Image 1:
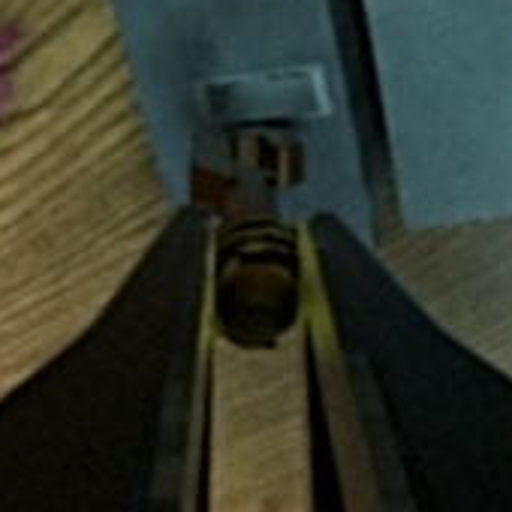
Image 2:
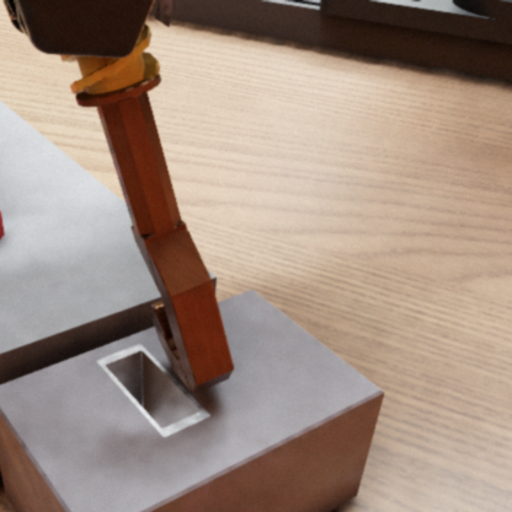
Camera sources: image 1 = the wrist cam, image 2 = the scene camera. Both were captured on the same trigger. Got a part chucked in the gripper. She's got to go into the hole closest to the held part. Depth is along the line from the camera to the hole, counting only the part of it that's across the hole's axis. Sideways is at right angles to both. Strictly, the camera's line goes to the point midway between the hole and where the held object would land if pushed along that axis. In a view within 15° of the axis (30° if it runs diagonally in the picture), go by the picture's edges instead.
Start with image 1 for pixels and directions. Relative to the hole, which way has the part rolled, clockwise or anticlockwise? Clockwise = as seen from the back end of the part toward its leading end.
clockwise

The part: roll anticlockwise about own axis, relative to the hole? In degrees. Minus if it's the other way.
-11

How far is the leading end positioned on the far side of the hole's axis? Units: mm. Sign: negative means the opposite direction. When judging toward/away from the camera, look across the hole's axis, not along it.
10

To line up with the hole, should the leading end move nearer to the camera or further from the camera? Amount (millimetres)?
10 mm nearer

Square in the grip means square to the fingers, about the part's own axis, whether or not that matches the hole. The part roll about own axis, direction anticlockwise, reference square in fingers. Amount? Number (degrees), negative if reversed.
0

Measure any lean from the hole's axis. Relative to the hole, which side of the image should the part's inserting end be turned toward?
Right

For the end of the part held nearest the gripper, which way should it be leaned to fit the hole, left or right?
left

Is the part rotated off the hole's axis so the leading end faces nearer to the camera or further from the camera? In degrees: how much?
16 degrees further
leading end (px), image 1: (247, 146)
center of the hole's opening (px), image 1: (261, 98)
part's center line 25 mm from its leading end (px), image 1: (250, 185)
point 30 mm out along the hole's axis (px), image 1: (228, 171)
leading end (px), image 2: (200, 374)
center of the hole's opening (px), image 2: (151, 387)
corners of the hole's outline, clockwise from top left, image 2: (104, 364), (141, 350), (201, 411), (161, 428)
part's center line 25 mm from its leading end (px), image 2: (168, 263)
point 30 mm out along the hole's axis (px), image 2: (150, 259)
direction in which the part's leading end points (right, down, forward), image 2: [0.24, 0.82, 0.52]
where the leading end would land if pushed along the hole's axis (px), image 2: (200, 383)
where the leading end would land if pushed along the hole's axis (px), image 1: (250, 140)
